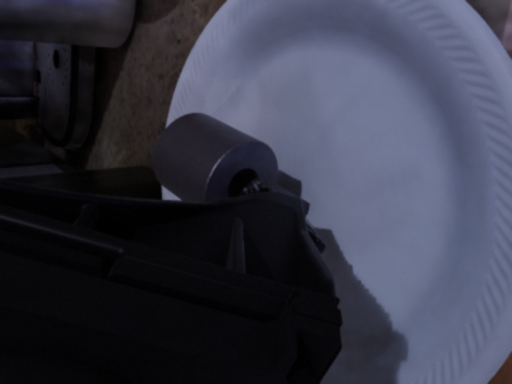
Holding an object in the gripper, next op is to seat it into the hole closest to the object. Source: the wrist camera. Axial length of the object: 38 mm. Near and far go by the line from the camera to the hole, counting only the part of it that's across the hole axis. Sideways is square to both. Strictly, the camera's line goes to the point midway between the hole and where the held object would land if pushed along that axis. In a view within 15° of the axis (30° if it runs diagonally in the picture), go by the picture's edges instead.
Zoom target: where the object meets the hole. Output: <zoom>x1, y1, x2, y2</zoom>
<zoom>190, 130, 290, 230</zoom>
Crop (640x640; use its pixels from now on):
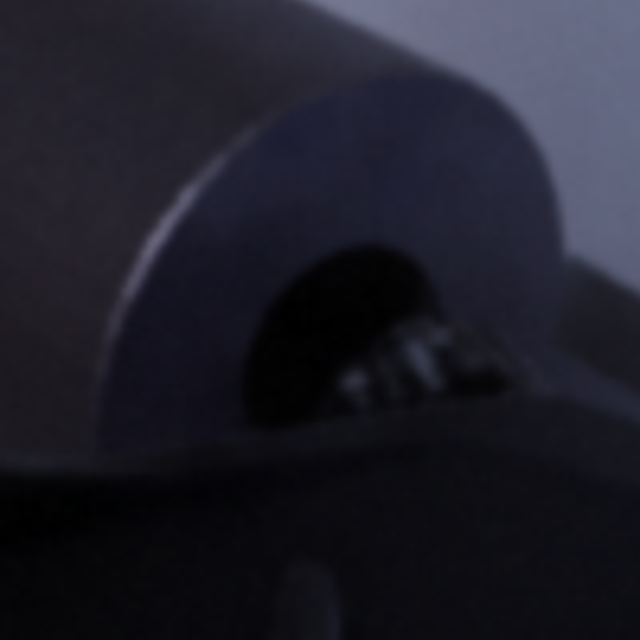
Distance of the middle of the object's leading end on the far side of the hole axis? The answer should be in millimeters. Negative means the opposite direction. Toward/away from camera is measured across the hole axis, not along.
-0.1
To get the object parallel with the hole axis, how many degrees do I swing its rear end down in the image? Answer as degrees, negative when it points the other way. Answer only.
-13.2
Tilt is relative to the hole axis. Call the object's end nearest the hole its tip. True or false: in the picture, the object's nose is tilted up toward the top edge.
True
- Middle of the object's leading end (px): (402, 401)
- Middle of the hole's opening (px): (344, 361)
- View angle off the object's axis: 54.5 deg
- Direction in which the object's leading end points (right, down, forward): [-0.55, -0.60, 0.58]
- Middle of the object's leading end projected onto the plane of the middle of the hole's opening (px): (342, 364)
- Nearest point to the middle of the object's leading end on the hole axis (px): (405, 398)
